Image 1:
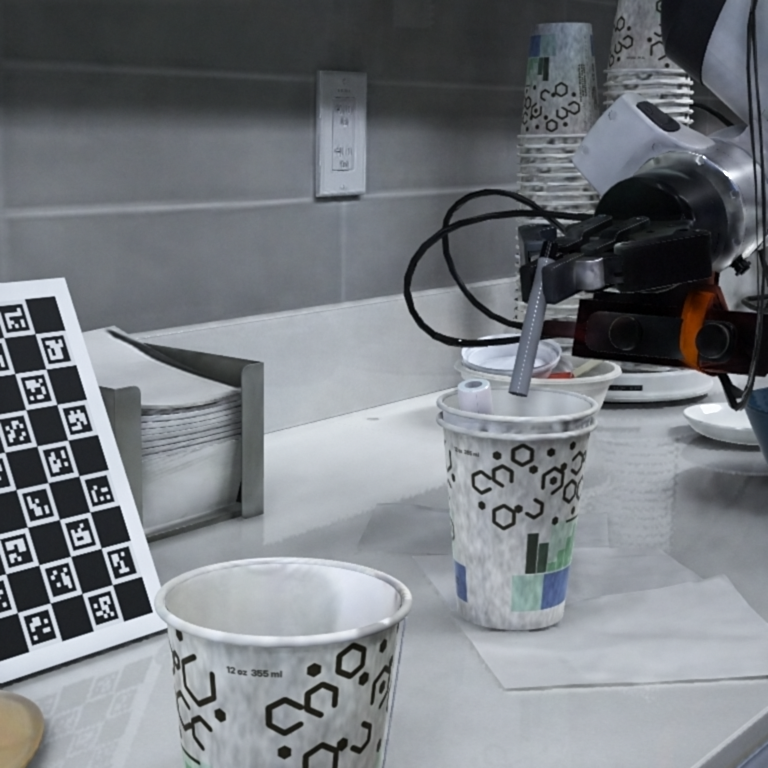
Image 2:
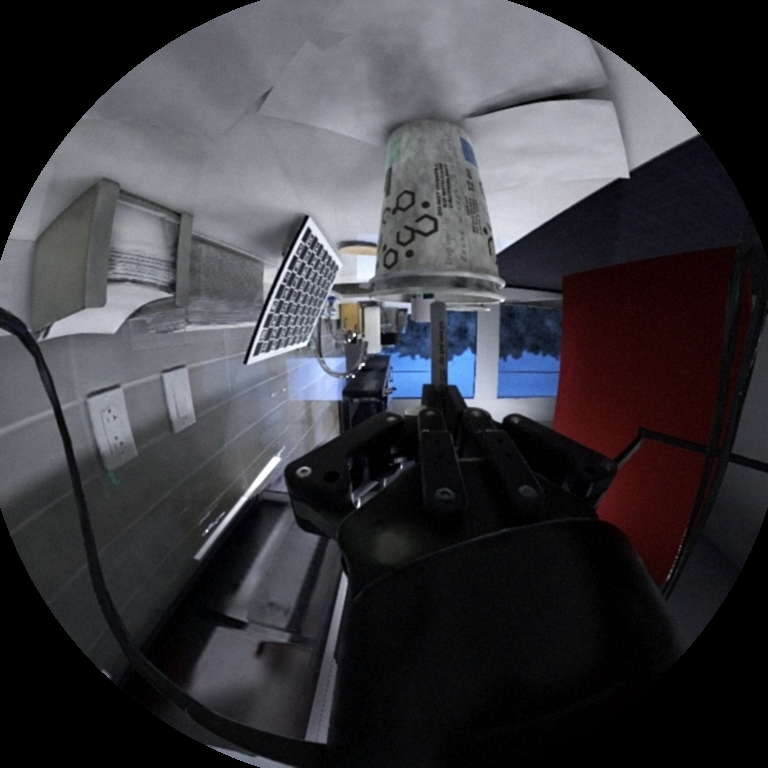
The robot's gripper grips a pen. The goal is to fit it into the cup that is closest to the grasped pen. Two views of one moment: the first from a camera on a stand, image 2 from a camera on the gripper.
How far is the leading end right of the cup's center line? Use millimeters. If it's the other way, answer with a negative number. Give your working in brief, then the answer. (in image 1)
Leading end at (517, 394), cup at (516, 401)
Gap along the axis ≈ 4.3 mm
Pushed straight in, it lands at (517, 401)
Its miss has a component of 0.8 px right
Scale that way ≈ 1.8 px/mm
Offset = 0.8 / 1.8 = 0.4 mm
Final answer: 0.4
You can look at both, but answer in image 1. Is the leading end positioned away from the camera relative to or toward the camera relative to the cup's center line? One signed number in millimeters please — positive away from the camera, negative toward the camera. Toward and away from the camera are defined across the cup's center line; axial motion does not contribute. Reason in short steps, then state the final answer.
Image 1: leading end at (517, 394), cup at (516, 401)
Image 2: leading end at (437, 305), cup at (437, 298)
Let g be the gap along the axis, d the offset away from image 1's camera, and s the offset to the right in image 1
s ≈ 0.5 mm
In image 1 it looks 4.1 mm out along the axis: 0.98 g + 0.19 d = 4.1
In image 2 it looks 0.6 mm across the axis (right is positive): -0.39 d + 0.92 s = 0.6
Solving: g = 4.3 mm, d = -0.4 mm
Final answer: -0.4
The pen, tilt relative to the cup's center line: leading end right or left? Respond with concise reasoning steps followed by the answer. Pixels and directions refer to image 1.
Leading end at (517, 394)
50 mm back along its center line: (536, 308)
If it were straight, that would be at (521, 304)
The difference has a component of 15.7 px right
At about 1.81 px/mm, that's 15.7 / 1.81 = 8.7 mm
Its back end leans asin(8.7 / 50) = 10° that way, so its leading end points left
Final answer: Left
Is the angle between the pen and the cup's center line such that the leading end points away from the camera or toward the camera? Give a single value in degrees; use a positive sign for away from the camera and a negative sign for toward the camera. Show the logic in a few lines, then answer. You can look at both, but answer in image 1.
If it were straight, the pen would be seen about 79° from end-on
It's seen about 100° from end-on
Its back end leans 100 - 79 = 21° away from the camera, so its leading end points toward the camera
Final answer: -21
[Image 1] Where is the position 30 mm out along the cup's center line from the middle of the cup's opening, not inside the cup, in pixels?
(518, 348)
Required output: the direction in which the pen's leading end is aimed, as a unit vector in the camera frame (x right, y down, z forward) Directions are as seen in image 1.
[-0.22, 0.96, -0.16]
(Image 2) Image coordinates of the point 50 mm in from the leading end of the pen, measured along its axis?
(439, 379)
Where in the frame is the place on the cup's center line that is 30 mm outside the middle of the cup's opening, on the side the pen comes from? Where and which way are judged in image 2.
(437, 343)
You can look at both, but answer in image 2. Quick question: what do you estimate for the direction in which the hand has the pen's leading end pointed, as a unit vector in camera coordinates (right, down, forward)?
[0.04, -0.98, 0.18]
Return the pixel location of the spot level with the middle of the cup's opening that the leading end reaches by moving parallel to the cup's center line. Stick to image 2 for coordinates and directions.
(437, 298)
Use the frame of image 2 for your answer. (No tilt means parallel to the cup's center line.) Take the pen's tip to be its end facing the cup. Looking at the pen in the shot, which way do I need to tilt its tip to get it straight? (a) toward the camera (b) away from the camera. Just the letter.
a
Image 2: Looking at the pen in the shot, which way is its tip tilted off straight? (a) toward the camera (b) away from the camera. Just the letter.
b
